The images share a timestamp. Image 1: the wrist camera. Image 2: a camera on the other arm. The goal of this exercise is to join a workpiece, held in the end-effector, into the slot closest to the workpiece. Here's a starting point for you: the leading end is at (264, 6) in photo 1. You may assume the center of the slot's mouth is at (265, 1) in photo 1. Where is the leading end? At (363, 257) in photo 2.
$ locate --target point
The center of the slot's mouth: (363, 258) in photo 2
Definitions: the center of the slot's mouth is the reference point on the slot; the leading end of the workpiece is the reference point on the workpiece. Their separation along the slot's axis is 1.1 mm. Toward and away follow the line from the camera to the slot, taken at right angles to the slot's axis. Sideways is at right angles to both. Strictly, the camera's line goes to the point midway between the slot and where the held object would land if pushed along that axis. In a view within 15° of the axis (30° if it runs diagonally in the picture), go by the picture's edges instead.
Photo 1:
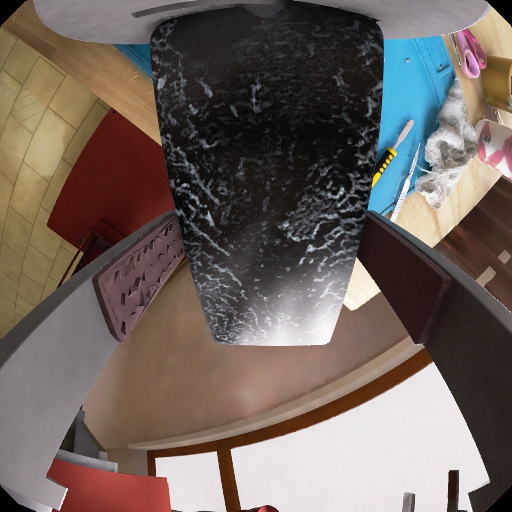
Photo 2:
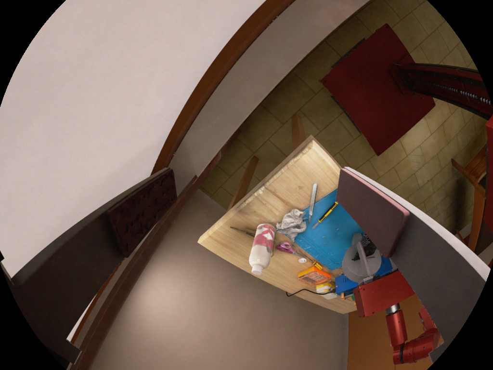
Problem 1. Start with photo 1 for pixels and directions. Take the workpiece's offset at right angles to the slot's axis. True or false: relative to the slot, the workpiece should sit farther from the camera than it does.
False

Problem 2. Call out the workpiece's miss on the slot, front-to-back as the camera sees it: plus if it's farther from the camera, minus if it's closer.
+2.0 mm

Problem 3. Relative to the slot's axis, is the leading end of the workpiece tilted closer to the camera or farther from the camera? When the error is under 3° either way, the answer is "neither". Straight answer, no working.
neither

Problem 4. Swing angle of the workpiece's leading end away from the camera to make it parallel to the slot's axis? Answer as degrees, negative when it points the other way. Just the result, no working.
-1

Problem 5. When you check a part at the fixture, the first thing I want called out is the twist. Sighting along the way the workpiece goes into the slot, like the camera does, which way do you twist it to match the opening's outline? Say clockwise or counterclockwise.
clockwise

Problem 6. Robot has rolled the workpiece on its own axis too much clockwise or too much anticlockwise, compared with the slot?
anticlockwise

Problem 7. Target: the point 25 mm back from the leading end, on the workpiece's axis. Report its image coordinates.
(268, 77)

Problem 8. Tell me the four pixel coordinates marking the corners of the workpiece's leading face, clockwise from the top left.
(158, 21), (372, 16), (369, 17), (161, 23)

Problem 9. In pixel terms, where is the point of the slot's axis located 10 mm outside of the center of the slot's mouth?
(266, 28)

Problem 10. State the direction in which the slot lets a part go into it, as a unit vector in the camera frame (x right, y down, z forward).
[-0.04, -0.78, -0.62]

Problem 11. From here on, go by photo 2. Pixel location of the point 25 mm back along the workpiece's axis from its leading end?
(365, 252)

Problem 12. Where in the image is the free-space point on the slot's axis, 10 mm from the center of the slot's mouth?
(364, 256)

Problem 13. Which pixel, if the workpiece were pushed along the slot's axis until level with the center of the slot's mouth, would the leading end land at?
(363, 257)

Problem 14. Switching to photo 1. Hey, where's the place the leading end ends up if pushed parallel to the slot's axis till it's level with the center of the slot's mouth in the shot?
(264, 3)
